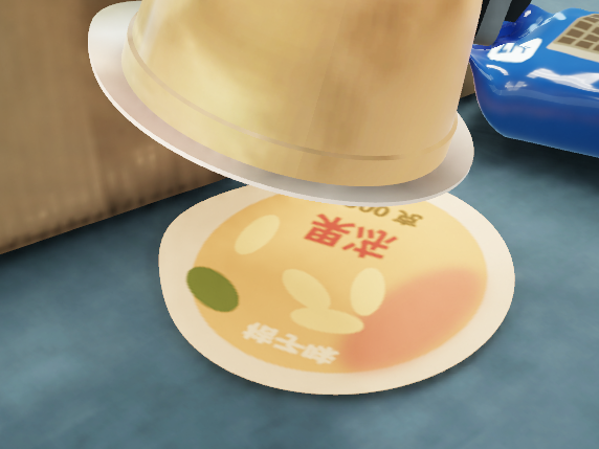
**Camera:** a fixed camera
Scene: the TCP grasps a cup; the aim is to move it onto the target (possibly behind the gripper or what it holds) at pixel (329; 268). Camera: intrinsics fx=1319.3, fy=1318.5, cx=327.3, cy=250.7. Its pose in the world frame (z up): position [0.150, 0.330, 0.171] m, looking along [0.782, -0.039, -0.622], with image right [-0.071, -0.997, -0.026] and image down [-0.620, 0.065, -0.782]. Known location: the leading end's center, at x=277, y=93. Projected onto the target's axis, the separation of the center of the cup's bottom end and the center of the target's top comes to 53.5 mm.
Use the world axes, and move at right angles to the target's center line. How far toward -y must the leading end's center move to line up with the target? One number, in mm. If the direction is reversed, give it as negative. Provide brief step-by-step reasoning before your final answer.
Move to the right ≈ 10.5 mm, along [-0.03, -1.00, 0.00]
Move further from the camera ≈ 2.5 mm, along [1.00, -0.03, 0.00]
y: 10.5 × -1.0 + 2.5 × -0.03 = -10.6 mm
Answer: 10.6
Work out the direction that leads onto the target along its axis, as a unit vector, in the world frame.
[0.00, 0.00, -1.00]
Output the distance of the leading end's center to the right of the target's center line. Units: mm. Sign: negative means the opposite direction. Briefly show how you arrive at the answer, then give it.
Leading end at x=277, y=93, target at x=329, y=268
Gap along the axis ≈ 53.5 mm
Pushed straight on, it lands at x=288, y=276
Its miss has a component of 41.7 px to the left
Scale that way ≈ 3.99 px/mm
Offset = 41.7 / 3.99 = 10.5 mm
Answer: -10.5
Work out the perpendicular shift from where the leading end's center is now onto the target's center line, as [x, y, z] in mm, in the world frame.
[2.2, -10.5, 0.0]
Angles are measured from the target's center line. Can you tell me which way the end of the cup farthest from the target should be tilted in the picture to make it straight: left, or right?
Left
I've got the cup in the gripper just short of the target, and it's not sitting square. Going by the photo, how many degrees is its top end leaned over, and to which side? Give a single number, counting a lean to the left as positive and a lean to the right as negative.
-18°
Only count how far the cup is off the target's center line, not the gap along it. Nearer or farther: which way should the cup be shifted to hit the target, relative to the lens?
Farther
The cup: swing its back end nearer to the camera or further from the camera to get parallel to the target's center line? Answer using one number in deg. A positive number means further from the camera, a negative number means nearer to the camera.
-6
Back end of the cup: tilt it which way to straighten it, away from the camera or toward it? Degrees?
Toward the camera, 6°
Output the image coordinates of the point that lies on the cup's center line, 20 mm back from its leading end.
x=301, y=12
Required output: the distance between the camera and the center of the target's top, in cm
33.2 cm
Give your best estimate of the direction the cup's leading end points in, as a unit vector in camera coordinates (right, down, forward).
[-0.28, 0.81, 0.51]
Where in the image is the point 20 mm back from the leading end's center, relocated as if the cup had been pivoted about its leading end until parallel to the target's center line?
x=272, y=13
